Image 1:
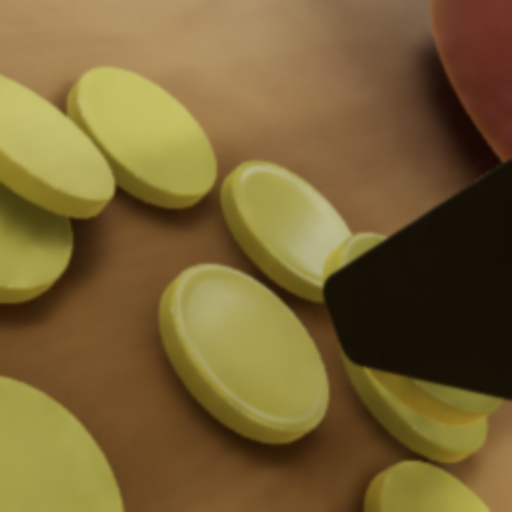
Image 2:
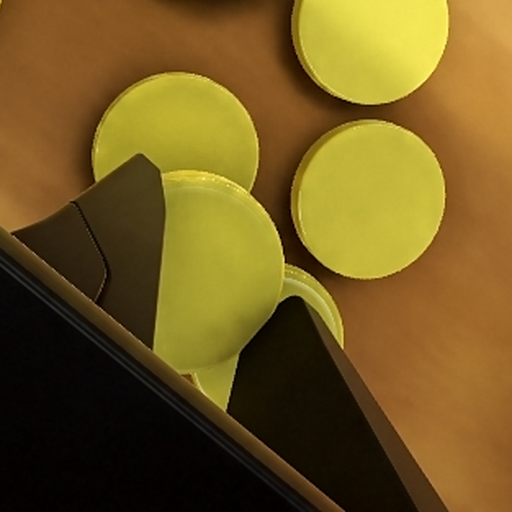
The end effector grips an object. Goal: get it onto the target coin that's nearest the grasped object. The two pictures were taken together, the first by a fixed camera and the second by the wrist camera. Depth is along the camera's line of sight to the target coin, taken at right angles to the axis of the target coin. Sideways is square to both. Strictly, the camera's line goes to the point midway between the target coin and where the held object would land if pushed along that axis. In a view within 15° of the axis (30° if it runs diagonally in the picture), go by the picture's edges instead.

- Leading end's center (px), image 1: (403, 332)
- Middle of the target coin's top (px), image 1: (253, 343)
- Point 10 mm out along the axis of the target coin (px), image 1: (301, 305)
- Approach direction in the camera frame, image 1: [-0.50, 0.59, 0.63]
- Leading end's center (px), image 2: (183, 266)
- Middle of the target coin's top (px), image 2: (178, 158)
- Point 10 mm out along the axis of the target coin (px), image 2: (189, 174)
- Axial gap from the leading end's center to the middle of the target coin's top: 16.5 mm
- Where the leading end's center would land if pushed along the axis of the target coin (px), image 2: (165, 228)
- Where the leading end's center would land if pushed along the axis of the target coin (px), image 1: (317, 392)

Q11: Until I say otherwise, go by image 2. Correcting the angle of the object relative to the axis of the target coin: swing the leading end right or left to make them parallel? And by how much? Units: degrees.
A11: 0 deg

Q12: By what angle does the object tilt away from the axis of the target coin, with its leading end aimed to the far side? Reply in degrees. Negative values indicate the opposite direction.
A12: 0

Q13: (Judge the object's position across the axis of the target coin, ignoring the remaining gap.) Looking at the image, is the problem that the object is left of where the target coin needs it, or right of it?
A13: It's left of it.

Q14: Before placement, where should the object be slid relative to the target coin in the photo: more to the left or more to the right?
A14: It should be slid more to the right.

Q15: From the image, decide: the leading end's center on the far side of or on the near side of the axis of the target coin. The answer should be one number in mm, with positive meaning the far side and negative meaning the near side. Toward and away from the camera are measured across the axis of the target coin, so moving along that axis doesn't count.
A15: 9.2

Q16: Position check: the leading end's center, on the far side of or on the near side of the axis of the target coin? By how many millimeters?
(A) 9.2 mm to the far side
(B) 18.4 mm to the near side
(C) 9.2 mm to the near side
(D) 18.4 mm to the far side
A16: A

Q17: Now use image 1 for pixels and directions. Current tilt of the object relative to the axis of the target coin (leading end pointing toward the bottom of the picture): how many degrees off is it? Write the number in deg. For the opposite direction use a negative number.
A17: 0
